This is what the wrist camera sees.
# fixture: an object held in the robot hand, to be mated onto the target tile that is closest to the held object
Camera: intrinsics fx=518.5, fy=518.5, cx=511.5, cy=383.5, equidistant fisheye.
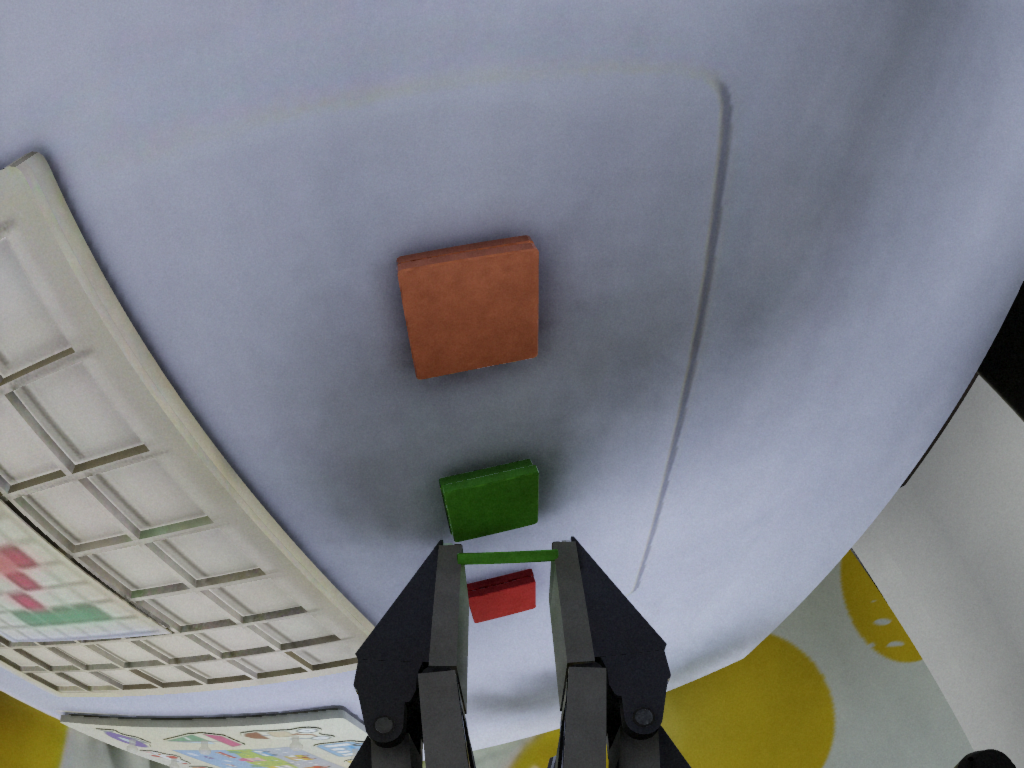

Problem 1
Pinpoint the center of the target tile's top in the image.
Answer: [494, 510]

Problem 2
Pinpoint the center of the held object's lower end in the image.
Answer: [506, 552]

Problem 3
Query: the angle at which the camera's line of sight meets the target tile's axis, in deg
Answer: 57°

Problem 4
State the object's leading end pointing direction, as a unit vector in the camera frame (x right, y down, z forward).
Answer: [-0.04, -0.94, 0.33]

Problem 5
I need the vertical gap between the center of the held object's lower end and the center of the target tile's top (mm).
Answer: 10.8 mm

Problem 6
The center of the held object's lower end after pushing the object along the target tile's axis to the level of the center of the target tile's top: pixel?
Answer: [496, 520]

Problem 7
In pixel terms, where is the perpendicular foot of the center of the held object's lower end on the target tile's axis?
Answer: [504, 542]

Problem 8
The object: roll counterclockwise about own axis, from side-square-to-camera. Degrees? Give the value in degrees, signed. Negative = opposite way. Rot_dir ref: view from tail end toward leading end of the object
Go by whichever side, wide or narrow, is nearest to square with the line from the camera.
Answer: -2

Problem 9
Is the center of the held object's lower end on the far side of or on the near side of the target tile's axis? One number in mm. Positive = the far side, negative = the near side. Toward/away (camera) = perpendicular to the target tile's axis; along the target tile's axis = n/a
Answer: 5.7

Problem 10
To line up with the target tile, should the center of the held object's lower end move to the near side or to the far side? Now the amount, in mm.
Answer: near side, 5.7 mm

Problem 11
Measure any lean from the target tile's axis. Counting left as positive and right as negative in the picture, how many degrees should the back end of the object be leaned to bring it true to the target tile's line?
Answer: -15°

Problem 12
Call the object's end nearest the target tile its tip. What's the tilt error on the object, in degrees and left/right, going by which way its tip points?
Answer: 15° right

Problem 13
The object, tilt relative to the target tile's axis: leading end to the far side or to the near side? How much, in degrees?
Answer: near side, 28°

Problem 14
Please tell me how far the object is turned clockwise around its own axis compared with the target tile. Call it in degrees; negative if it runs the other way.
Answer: -1

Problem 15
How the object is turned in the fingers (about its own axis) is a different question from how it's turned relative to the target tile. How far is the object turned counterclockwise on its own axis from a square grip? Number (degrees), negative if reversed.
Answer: -1
